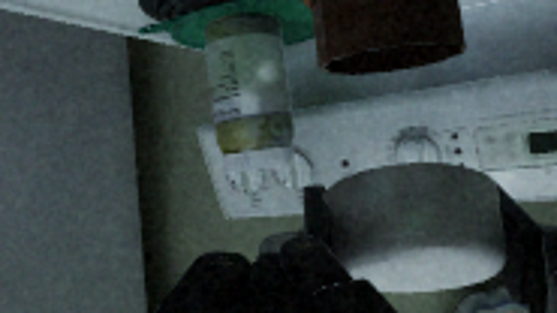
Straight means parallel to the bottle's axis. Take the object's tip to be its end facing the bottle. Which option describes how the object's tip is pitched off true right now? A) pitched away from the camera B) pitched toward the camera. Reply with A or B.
A
